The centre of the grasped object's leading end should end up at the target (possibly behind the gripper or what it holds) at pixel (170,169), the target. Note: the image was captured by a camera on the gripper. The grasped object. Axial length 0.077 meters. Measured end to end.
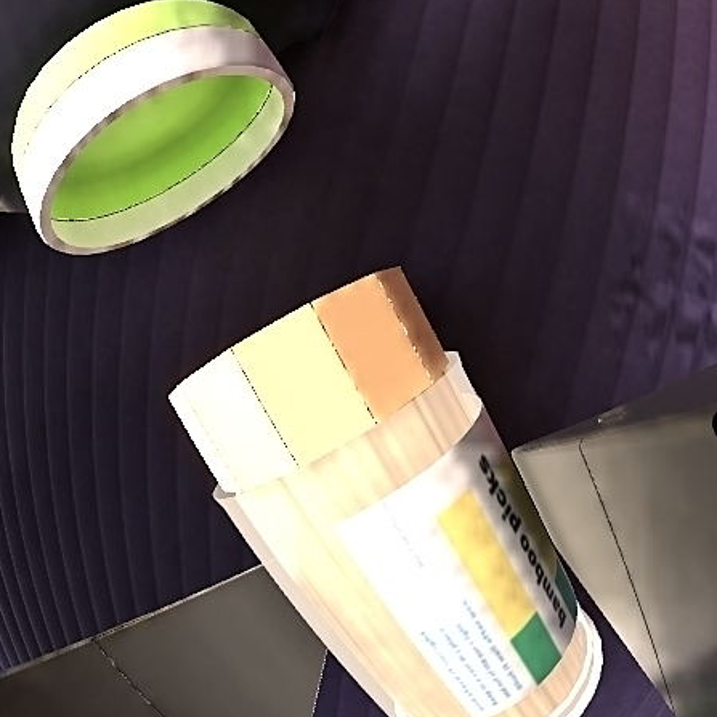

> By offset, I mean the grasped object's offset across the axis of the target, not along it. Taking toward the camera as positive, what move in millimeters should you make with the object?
1.6 mm
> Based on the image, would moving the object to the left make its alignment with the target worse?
No
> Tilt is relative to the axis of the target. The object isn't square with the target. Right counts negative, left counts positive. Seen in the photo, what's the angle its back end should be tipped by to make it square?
-3°
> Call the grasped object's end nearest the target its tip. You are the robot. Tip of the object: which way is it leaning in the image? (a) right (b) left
a
